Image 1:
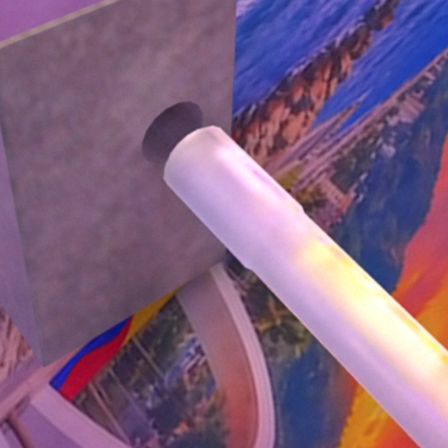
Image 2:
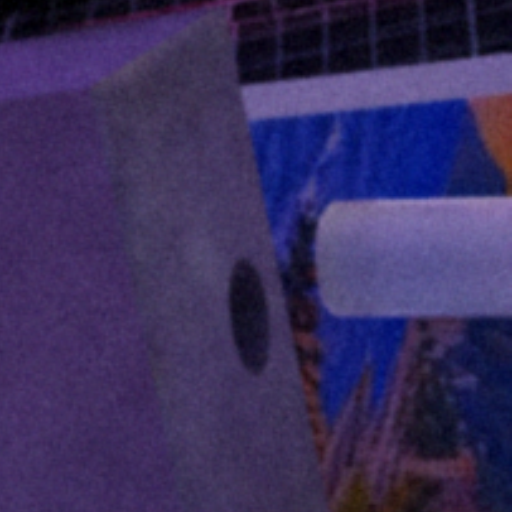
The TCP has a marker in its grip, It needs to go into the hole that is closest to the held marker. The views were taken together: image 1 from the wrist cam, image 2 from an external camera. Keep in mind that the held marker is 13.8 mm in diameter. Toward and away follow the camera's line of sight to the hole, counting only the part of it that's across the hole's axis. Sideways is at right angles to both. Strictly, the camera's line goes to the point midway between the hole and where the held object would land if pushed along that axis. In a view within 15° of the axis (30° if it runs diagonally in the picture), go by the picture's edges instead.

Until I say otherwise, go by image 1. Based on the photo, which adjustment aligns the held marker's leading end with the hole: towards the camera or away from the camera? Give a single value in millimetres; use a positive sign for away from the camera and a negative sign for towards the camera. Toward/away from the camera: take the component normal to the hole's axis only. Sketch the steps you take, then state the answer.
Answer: Image 1: leading end at (189, 152), hole at (173, 133)
Image 2: leading end at (324, 258), hole at (249, 316)
Let g be the gap along the axis, d the offset away from image 1's camera, and s the offset downward in image 1
s ≈ 0.3 mm
In image 1 it looks 4.5 mm out along the axis: 0.81 g + 0.59 d = 4.5
In image 2 it looks -6.0 mm across the axis (down is positive): 0.7 d + 0.72 s = -6.0
Solving: g = 12.0 mm, d = -8.9 mm
Answer: 8.9
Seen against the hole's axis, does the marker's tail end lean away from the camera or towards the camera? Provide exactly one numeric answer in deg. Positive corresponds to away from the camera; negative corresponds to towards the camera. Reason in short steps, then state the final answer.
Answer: If it were straight, the marker would be seen about 55° from end-on
It's seen about 62° from end-on
Its tail end leans 62 - 55 = 7° away from the camera, so its leading end points towards the camera
Answer: 7
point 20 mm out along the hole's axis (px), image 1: (235, 195)
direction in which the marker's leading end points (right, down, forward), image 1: [-0.64, -0.57, 0.52]
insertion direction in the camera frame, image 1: [-0.60, -0.51, 0.62]
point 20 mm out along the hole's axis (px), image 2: (411, 301)
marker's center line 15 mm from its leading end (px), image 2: (454, 256)
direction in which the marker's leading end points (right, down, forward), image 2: [-0.89, 0.04, 0.46]
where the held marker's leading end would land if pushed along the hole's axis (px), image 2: (226, 269)
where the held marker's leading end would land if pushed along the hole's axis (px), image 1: (152, 114)
